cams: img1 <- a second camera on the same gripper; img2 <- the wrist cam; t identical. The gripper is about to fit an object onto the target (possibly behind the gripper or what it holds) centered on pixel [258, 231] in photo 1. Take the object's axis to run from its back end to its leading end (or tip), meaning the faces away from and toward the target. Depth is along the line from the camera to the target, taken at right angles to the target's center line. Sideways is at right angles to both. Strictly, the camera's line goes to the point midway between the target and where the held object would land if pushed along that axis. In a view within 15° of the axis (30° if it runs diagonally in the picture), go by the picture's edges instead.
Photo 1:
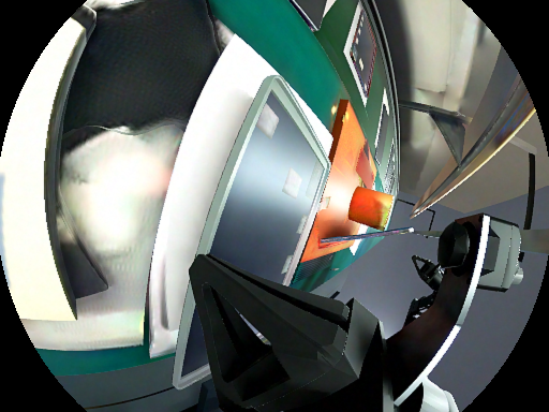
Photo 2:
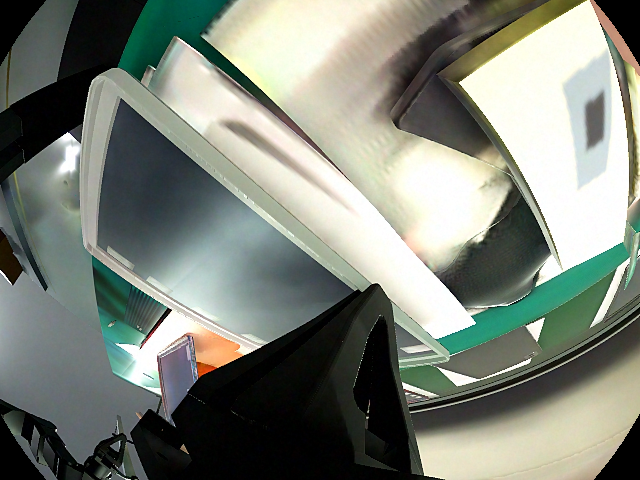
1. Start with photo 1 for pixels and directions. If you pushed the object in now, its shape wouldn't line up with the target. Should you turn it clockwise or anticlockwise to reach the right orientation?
Turn it anticlockwise.

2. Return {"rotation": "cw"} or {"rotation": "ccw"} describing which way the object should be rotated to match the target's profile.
{"rotation": "ccw"}

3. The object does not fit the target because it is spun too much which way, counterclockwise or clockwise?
clockwise

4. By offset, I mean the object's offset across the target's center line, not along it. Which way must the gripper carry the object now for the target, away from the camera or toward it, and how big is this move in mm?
Away from the camera, 2.2 mm.

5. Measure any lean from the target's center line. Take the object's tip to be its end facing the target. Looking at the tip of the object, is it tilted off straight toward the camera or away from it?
Toward

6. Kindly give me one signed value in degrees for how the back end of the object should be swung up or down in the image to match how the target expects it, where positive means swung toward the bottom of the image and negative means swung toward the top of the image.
+4°

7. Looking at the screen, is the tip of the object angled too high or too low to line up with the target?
Too low

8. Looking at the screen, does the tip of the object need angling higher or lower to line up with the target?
Higher

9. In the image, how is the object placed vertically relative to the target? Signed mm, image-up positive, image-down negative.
-21.5 mm

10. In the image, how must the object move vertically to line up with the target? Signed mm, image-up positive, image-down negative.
+21.5 mm
